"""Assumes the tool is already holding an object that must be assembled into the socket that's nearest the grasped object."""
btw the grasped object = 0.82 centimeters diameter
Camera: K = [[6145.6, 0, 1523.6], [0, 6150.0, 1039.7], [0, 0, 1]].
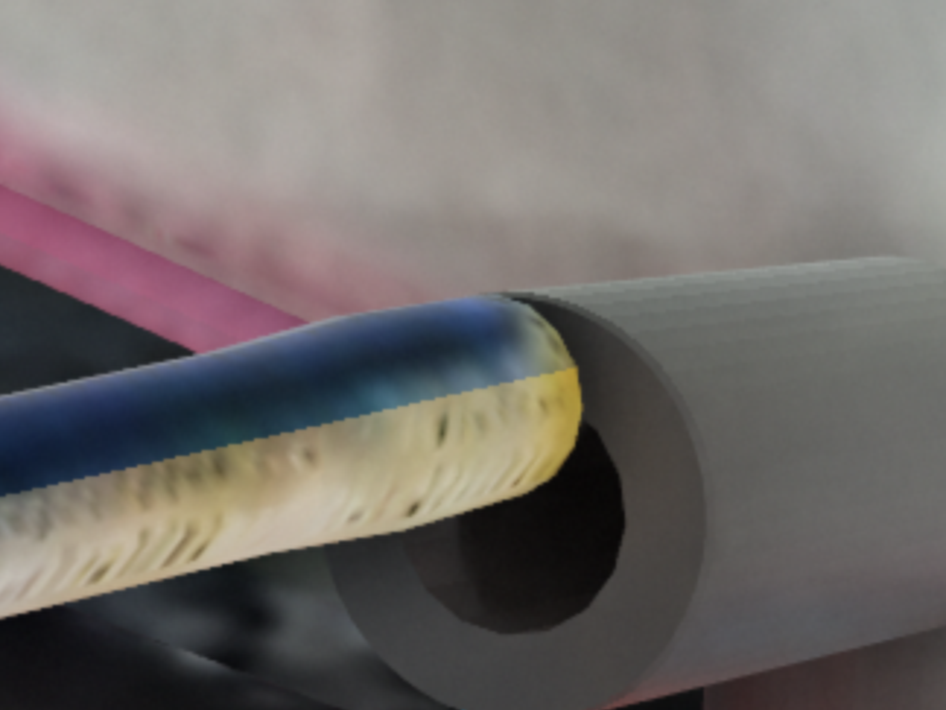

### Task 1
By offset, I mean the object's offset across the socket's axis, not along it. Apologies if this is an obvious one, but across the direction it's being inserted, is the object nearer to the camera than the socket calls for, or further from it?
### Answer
nearer
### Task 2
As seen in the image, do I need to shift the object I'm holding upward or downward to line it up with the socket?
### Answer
downward
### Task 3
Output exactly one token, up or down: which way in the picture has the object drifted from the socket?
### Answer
up
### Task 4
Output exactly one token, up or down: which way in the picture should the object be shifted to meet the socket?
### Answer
down
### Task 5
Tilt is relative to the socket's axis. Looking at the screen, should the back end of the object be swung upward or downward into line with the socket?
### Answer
upward
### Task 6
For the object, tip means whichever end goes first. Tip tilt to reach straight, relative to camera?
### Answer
6° away from the camera.
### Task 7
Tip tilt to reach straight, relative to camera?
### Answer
6° away from the camera.
